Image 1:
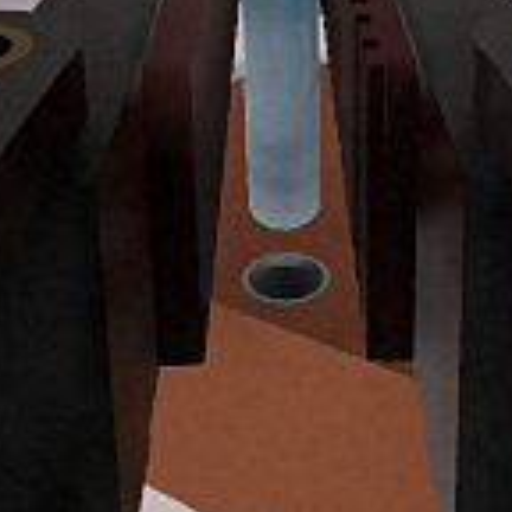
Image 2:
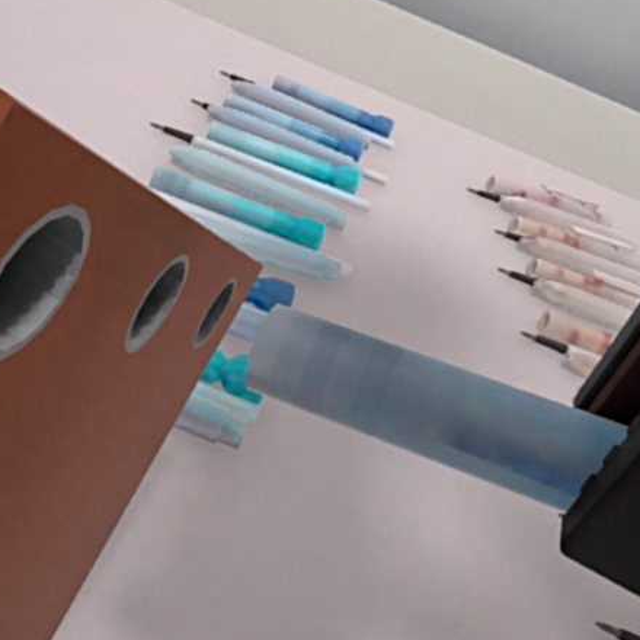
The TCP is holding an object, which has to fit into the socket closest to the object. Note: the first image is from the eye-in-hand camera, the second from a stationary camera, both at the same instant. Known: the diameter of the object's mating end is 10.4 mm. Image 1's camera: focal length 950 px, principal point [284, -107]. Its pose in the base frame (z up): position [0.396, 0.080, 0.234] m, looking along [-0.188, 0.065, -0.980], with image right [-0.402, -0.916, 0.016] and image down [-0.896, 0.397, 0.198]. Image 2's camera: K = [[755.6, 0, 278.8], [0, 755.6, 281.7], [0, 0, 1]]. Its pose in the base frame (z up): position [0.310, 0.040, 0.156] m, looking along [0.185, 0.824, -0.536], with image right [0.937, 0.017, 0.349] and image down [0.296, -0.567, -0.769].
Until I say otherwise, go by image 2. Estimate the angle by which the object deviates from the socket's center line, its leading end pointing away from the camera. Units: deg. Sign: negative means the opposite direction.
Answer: 8
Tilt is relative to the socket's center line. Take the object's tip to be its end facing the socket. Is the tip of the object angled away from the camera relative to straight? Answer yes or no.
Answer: yes
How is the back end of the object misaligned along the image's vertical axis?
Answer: Tilted up
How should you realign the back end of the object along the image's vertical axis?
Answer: Tilt it down
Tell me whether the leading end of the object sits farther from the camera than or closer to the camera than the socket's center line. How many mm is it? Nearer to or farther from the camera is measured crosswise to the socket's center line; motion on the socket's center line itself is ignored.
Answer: Closer, 1.6 mm
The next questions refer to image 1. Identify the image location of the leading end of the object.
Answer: [284, 204]
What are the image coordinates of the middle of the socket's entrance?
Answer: [286, 277]
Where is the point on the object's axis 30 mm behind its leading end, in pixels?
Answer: [280, 34]
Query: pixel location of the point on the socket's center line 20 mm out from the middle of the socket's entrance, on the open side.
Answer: [282, 159]
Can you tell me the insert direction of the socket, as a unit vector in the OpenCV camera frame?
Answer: [0.03, 0.98, 0.20]
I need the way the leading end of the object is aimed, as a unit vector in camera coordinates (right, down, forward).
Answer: [0.02, 0.91, 0.40]
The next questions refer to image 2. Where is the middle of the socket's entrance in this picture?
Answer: [158, 303]
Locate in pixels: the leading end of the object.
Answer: [264, 346]
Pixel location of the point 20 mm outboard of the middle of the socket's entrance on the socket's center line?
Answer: [301, 388]
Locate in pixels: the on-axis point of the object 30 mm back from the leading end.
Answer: [521, 441]
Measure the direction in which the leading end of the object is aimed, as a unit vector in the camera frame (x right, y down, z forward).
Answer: [-0.91, -0.31, 0.26]
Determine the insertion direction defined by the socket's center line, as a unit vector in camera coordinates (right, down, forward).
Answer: [-0.86, -0.49, 0.14]
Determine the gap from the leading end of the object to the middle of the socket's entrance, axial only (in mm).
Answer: 14.0 mm
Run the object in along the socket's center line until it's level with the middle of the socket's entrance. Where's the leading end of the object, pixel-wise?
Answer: [163, 287]
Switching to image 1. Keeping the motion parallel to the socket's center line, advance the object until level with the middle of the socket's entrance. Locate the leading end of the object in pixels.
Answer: [286, 287]
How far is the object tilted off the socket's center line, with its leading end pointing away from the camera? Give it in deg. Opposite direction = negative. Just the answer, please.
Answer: 12
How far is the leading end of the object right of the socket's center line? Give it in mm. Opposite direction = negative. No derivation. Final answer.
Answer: 0.0
